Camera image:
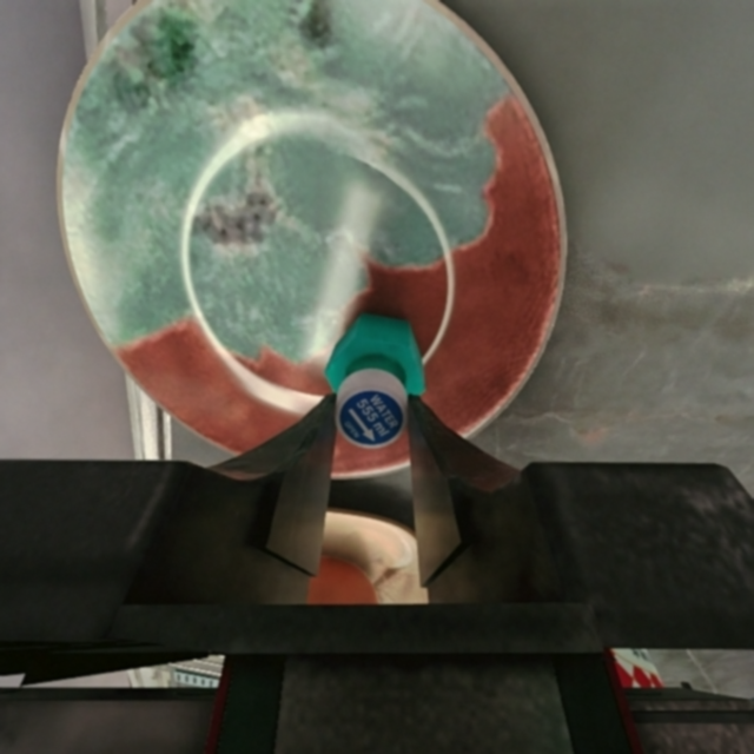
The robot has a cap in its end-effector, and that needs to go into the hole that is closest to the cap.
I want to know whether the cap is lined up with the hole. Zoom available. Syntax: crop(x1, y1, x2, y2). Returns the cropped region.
crop(310, 310, 440, 440)
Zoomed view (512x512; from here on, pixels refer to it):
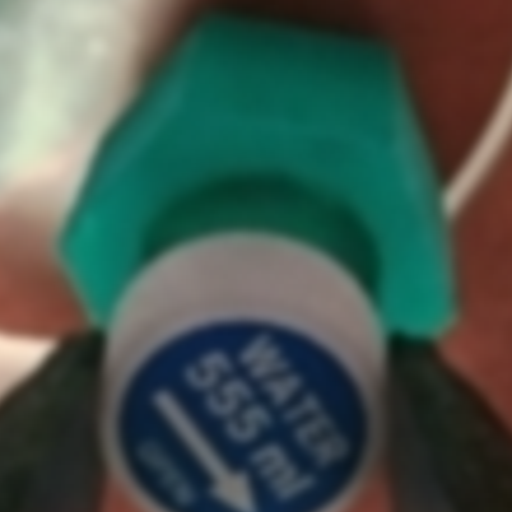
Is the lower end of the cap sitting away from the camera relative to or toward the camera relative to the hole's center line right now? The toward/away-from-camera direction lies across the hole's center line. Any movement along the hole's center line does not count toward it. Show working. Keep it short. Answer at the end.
Leading end at (244, 359), hole at (256, 284)
Gap along the axis ≈ 18.4 mm
Pushed straight in, it lands at (257, 273)
Its miss has a component of 10.9 px toward the camera
Scale that way ≈ 7.05 px/mm
Offset = 10.9 / 7.05 = 1.5 mm
Final answer: toward
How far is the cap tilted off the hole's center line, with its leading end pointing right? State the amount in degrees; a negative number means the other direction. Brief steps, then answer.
Leading end at (244, 359)
10 mm back along its center line: (243, 406)
If it were straight, that would be at (237, 415)
The difference has a component of 5.3 px right
At about 9.76 px/mm, that's 5.3 / 9.76 = 0.5 mm
Its tail end leans asin(0.5 / 10) = 3° that way, so its leading end points left
Final answer: -3
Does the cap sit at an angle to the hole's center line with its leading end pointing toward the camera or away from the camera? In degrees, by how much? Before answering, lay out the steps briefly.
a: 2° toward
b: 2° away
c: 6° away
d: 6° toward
If it were straight, the cap would be seen about 35° from end-on
It's seen about 29° from end-on
Its tail end leans 35 - 29 = 6° toward the camera, so its leading end points away from the camera
Final answer: c
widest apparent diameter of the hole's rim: 254 px
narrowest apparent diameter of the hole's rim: 215 px
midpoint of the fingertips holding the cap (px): (244, 327)
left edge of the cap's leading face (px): (106, 343)
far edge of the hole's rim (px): (241, 386)
